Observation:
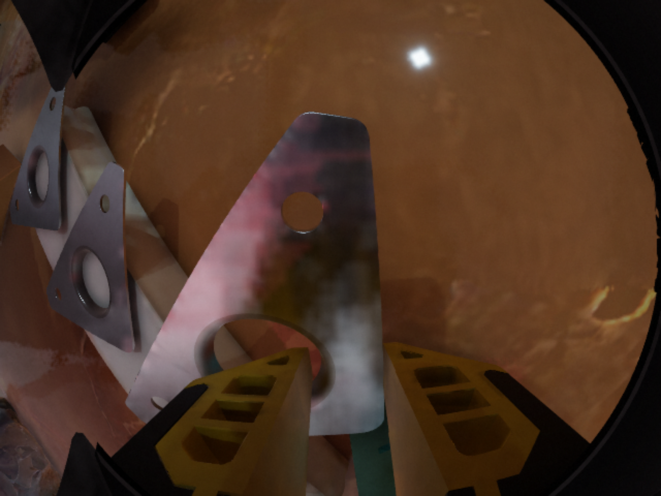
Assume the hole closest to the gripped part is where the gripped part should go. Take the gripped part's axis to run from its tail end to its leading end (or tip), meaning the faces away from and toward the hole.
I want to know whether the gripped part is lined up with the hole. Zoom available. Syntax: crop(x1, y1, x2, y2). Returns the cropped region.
crop(120, 106, 510, 496)
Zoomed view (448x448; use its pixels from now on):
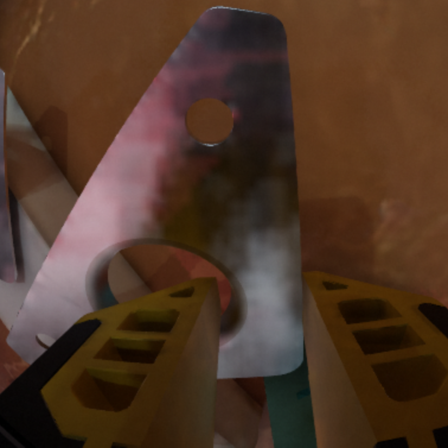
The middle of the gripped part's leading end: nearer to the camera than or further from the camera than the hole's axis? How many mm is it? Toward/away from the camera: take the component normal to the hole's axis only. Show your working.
Leading end at [295, 367], hole at [330, 380]
Gap along the axis ≈ 16.6 mm
Pushed straight in, it lands at [323, 378]
Its miss has a component of 7.0 px further from the camera
Scale that way ≈ 2.31 px/mm
Offset = 7.0 / 2.31 = 3.0 mm
=> 3.0 mm further
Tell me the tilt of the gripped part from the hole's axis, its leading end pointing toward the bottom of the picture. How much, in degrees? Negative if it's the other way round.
1
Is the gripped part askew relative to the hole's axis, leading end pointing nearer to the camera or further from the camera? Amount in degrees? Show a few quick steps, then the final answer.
If it were straight, the gripped part would be seen about 41° from end-on
It's seen about 52° from end-on
Its tail end leans 52 - 41 = 11° further from the camera, so its leading end points nearer to the camera
=> 11° nearer
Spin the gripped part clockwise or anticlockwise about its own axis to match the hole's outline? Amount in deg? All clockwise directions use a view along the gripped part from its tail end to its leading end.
1° clockwise
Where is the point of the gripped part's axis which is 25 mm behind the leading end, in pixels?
[231, 338]
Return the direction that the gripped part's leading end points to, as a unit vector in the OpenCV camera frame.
[0.79, 0.57, 0.24]
